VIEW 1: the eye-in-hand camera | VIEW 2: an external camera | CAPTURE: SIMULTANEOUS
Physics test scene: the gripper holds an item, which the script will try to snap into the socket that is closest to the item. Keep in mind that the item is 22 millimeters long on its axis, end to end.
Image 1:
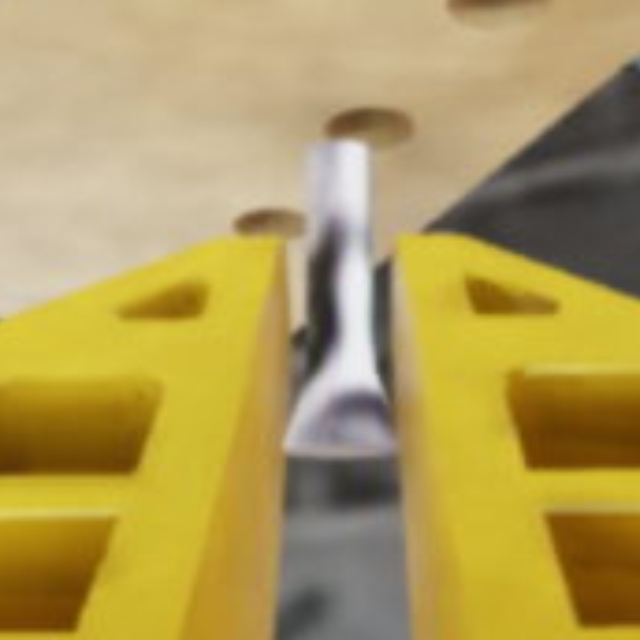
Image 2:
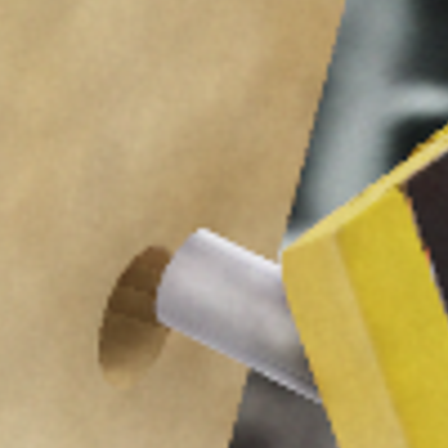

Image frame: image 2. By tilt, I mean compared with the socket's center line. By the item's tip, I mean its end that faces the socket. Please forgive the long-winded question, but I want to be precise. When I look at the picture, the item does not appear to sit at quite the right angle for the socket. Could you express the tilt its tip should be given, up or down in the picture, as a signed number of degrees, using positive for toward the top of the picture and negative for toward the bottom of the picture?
-7°

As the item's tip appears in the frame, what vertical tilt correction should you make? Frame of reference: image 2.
Tip tilted down

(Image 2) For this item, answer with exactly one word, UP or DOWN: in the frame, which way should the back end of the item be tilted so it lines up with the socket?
UP

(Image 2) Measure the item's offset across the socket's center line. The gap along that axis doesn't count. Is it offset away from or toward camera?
Toward

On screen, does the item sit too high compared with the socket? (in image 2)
Yes

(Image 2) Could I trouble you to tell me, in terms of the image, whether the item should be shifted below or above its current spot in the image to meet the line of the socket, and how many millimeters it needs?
Below, 3 mm

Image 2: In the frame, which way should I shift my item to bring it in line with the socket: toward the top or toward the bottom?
bottom
